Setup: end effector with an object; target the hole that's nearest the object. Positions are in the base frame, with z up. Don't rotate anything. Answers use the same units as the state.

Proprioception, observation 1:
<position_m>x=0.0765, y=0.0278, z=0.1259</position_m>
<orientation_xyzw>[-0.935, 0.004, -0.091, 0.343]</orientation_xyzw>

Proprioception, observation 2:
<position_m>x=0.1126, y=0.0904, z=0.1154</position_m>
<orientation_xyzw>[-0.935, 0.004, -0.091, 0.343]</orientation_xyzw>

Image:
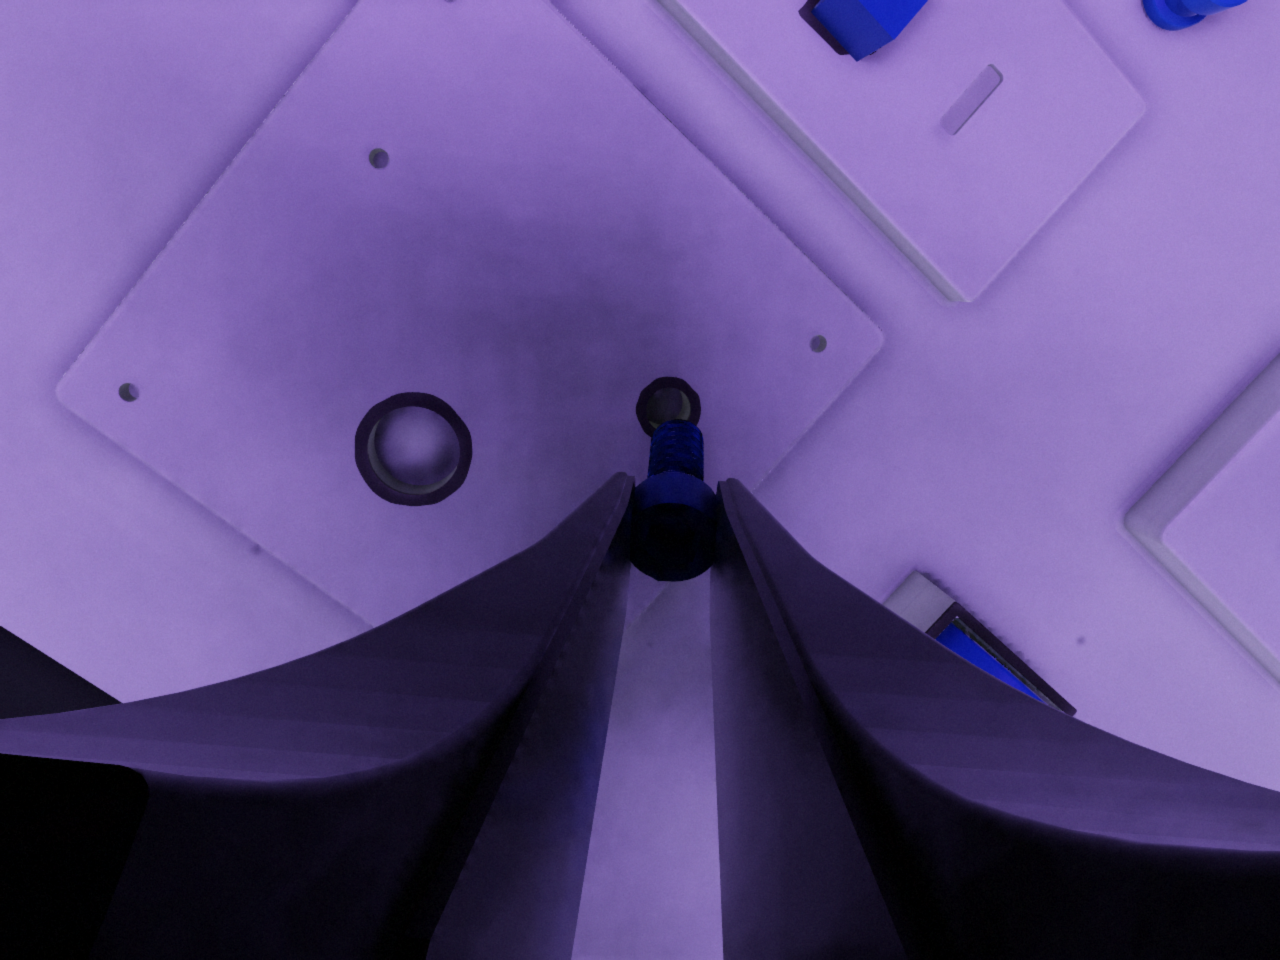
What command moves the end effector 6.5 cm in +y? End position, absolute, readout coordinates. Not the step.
x=0.1126, y=0.1554, z=0.1154
